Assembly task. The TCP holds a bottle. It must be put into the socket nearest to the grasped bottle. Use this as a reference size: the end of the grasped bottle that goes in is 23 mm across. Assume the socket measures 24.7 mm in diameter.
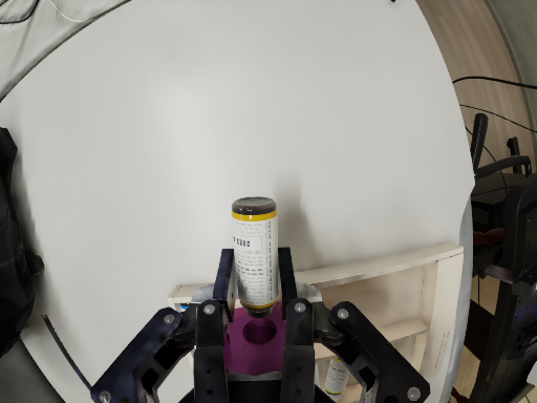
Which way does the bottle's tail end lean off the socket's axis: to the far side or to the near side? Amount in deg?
Far side, 6 degrees
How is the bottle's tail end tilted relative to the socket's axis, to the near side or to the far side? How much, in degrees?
Far side, 6 degrees
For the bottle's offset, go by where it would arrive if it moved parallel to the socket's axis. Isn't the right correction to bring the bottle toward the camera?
No
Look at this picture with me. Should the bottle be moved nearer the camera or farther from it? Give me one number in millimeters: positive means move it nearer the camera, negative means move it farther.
-6.3 mm
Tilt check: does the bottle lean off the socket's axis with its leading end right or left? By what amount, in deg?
Left, 9 degrees
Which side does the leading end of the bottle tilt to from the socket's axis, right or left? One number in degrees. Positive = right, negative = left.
-9
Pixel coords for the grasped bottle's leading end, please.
(259, 309)
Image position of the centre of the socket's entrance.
(259, 330)
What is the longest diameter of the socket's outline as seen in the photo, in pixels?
34 px
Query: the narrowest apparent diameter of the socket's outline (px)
26 px
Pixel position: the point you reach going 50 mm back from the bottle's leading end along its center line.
(255, 237)
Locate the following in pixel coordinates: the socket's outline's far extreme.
(256, 318)
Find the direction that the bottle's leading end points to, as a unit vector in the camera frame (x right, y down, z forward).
[0.02, 0.97, 0.25]
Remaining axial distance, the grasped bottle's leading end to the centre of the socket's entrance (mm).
28.3 mm
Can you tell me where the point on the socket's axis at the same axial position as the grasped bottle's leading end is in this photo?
(251, 304)
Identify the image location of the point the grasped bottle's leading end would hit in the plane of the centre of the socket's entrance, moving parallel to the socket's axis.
(266, 335)
